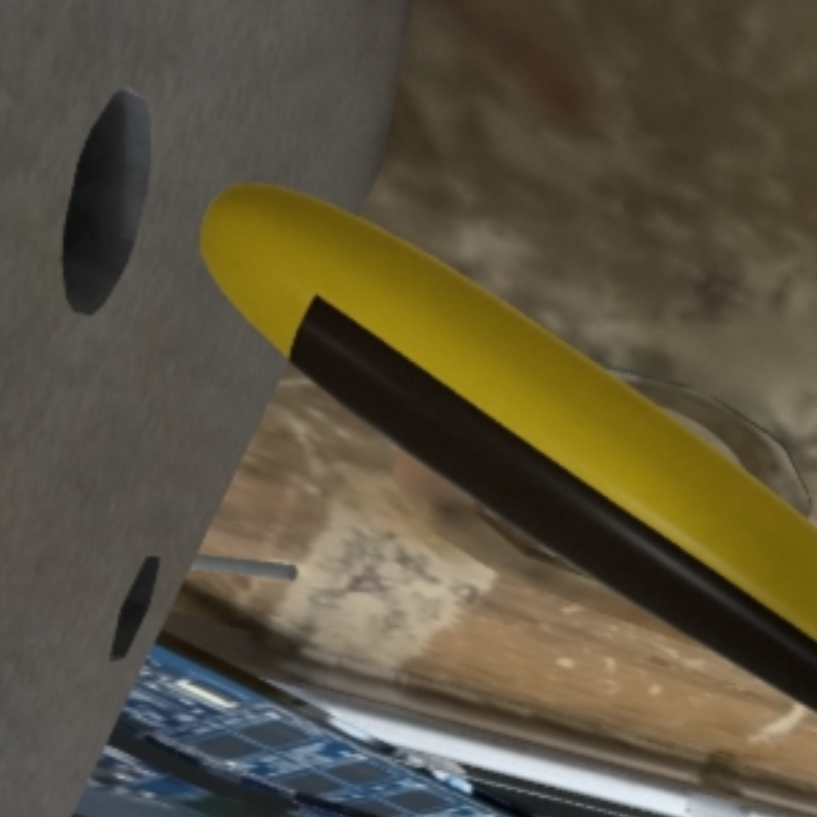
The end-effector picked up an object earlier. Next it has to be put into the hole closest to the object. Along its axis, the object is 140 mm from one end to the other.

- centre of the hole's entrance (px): [108, 206]
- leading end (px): [212, 215]
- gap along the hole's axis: 4.5 mm
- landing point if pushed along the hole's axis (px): [104, 164]
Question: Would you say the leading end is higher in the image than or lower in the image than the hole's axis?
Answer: higher
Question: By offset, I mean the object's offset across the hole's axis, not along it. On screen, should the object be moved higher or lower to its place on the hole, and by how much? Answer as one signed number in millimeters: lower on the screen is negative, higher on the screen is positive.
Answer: -1.8 mm
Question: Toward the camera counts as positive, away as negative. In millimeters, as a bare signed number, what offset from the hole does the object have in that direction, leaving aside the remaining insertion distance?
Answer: 2.3
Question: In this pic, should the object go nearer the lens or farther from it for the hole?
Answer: Farther
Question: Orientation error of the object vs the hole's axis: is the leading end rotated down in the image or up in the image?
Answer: up
